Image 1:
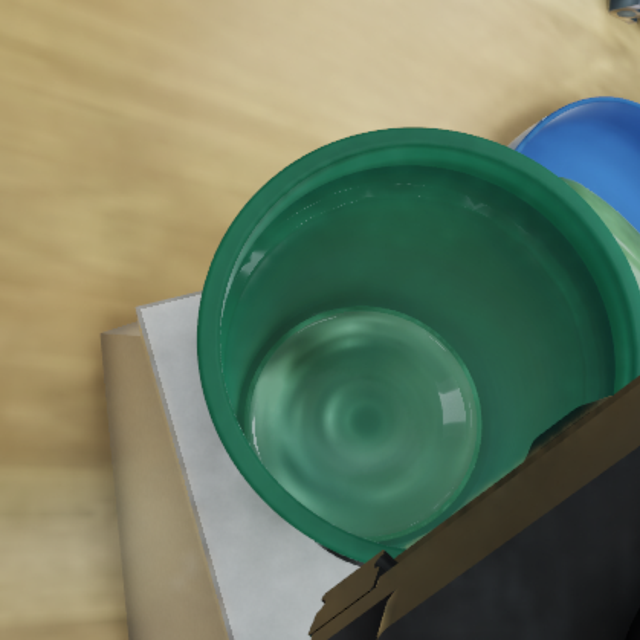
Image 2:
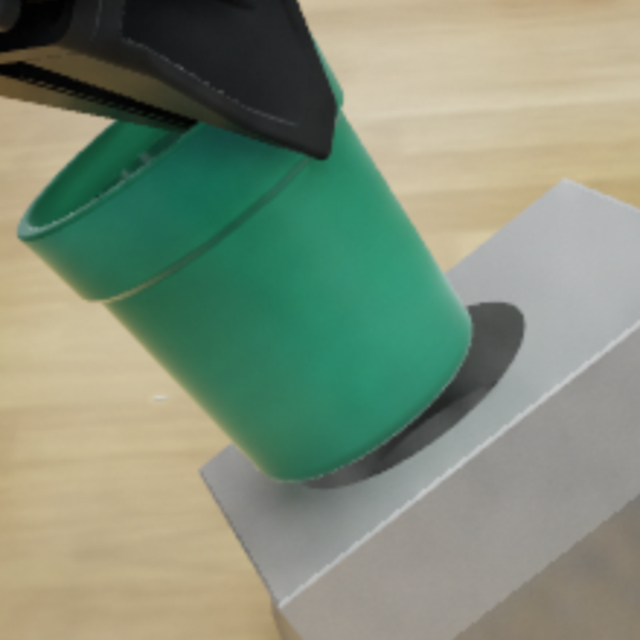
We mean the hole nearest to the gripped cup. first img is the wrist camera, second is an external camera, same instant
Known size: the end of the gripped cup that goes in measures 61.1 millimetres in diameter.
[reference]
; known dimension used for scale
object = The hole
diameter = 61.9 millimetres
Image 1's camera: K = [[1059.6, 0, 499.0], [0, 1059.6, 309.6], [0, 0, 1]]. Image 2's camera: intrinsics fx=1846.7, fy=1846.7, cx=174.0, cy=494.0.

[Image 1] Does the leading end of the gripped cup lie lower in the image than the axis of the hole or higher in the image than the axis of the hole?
higher
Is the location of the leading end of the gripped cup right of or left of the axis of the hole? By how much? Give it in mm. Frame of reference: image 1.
left, 9 mm
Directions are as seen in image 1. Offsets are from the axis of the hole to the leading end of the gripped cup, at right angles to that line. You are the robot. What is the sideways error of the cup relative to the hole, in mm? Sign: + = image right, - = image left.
-9 mm
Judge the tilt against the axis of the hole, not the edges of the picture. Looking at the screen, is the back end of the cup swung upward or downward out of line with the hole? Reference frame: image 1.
upward
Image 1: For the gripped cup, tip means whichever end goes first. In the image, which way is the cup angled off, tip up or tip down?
Tip down
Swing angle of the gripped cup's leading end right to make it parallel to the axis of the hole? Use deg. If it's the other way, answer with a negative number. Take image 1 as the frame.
-1
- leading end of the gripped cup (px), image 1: [366, 421]
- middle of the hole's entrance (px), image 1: [401, 438]
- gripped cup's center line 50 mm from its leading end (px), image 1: [403, 375]
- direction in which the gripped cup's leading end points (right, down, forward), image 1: [-0.26, 0.27, 0.93]
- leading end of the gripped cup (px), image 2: [371, 402]
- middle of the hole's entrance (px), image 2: [405, 393]
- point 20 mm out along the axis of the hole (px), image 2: [354, 325]
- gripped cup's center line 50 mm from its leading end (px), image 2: [239, 232]
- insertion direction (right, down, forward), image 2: [0.60, 0.72, 0.34]
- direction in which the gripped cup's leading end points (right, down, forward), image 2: [0.61, 0.73, 0.31]
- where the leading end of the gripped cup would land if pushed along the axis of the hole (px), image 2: [373, 405]
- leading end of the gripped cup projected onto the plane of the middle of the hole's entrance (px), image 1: [365, 422]
